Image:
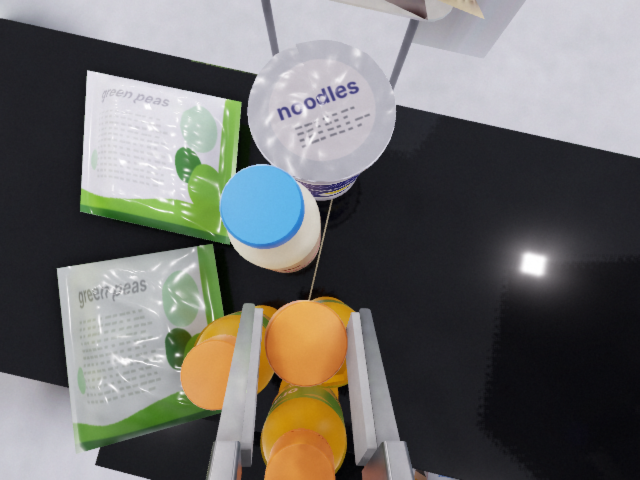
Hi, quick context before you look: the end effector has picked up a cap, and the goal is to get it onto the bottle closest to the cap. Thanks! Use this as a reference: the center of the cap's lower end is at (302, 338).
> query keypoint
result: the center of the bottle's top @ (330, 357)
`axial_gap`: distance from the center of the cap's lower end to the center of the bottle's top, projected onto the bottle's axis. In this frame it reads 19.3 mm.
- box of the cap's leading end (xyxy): [264, 300, 340, 378]
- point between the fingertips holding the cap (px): (305, 322)
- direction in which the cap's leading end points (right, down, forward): [-0.14, 0.15, 0.98]
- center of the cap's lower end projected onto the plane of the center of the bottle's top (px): (304, 332)

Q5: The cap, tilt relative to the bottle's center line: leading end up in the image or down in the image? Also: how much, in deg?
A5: down, 2 degrees

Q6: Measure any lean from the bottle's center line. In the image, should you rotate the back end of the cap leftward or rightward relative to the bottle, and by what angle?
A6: Leftward, 8°

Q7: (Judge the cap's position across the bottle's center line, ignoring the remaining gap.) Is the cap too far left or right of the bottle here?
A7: left

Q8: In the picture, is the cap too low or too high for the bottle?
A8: It's too high in the picture.

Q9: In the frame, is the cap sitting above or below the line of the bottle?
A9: Above
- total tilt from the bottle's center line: 8 degrees
